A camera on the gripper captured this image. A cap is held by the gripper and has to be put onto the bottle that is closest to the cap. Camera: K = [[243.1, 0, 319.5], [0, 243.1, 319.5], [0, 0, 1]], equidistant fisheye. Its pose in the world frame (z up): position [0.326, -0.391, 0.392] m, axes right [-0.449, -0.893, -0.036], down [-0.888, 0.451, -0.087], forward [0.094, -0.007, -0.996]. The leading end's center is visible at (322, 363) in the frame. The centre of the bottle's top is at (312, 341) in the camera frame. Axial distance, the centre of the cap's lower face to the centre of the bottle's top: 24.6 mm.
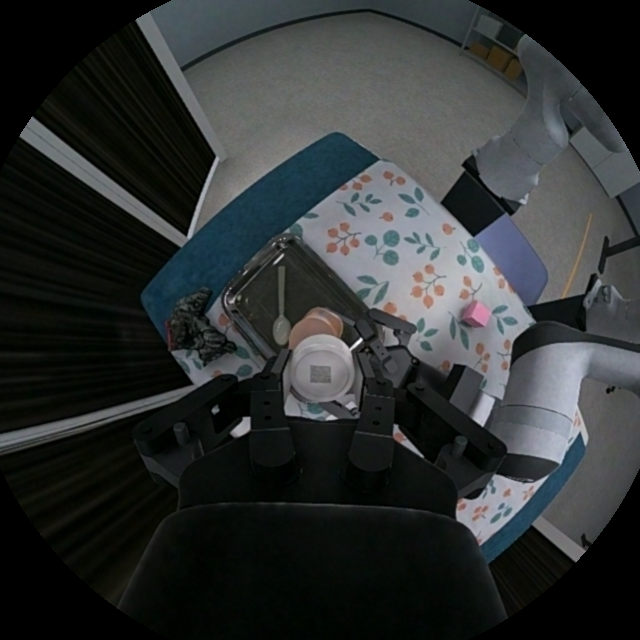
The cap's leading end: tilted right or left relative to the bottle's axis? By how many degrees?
Left, 1°
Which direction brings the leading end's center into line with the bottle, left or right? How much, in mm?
Left, 8.6 mm
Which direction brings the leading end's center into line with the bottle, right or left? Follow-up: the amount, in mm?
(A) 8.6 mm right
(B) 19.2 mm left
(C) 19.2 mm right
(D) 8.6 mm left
D
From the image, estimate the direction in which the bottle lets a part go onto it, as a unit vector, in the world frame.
[0.00, 0.00, -1.00]
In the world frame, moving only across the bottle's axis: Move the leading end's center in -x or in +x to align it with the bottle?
+x
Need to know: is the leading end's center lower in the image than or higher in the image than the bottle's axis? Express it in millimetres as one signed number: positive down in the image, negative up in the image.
14.6
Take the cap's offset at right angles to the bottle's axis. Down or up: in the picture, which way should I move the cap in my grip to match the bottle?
up
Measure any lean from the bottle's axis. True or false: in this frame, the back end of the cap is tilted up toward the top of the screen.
False
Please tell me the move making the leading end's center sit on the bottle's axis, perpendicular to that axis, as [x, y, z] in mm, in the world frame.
[16.9, 1.1, 0.0]
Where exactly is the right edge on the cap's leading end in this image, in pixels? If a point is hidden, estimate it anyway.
(352, 362)
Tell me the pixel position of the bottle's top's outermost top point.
(312, 317)
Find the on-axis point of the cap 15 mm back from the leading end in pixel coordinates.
(321, 373)
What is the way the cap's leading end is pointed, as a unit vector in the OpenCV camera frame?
[0.02, -0.26, 0.96]
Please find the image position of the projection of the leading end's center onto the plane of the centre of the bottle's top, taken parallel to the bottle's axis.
(323, 360)
